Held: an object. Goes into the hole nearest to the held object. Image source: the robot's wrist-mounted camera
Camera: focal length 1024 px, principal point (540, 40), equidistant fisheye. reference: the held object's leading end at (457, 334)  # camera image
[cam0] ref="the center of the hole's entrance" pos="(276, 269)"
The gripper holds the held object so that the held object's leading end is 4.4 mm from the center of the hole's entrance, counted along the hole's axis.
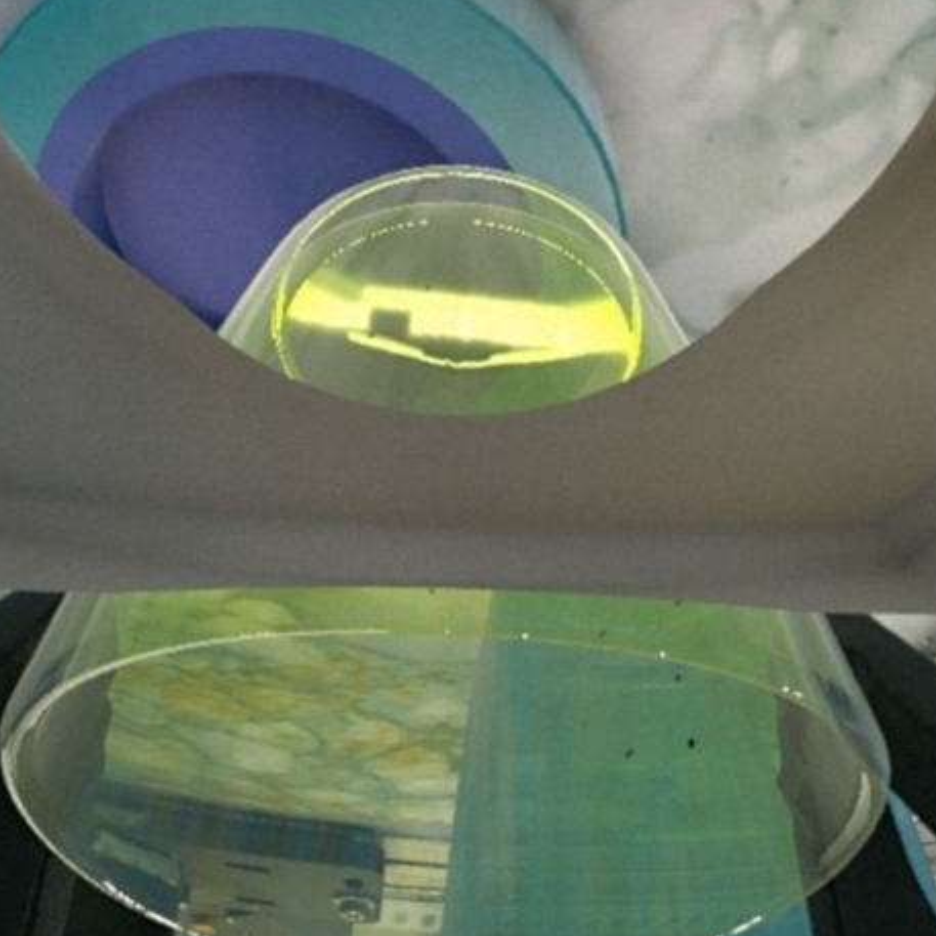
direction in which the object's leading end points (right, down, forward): [-0.04, -0.34, 0.94]
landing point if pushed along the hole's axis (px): (458, 314)
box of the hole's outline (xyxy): [70, 71, 496, 424]
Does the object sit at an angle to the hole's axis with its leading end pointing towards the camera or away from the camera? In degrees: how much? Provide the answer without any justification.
away, 4.5 degrees
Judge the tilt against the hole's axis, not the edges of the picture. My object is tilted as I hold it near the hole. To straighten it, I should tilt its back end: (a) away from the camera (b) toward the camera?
a
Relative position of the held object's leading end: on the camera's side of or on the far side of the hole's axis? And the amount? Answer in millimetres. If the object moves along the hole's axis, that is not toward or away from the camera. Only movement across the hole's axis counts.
far side, 2 mm
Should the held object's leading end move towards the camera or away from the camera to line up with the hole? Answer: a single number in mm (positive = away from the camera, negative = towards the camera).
-2
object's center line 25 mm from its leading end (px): (451, 455)
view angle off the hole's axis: 39.0 degrees
